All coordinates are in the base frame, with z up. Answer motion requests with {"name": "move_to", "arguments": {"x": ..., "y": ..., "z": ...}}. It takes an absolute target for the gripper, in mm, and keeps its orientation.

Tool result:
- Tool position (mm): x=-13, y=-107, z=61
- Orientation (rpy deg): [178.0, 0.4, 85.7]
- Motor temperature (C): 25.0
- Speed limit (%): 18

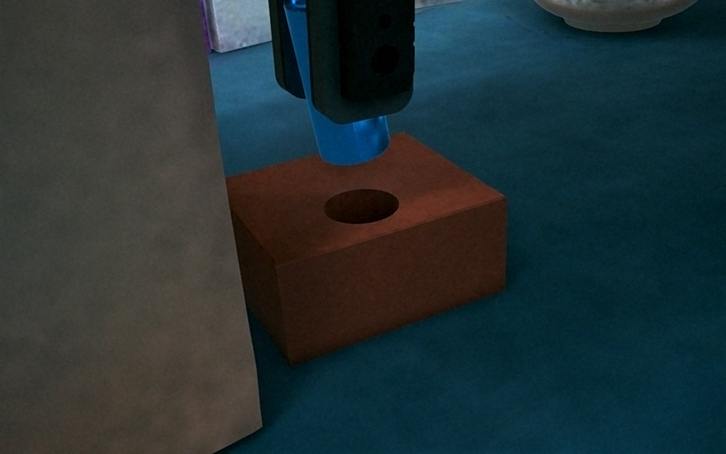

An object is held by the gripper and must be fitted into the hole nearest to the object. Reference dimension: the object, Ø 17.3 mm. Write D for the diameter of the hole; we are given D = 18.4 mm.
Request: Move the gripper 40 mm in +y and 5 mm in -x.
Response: {"name": "move_to", "arguments": {"x": -18, "y": -67, "z": 61}}
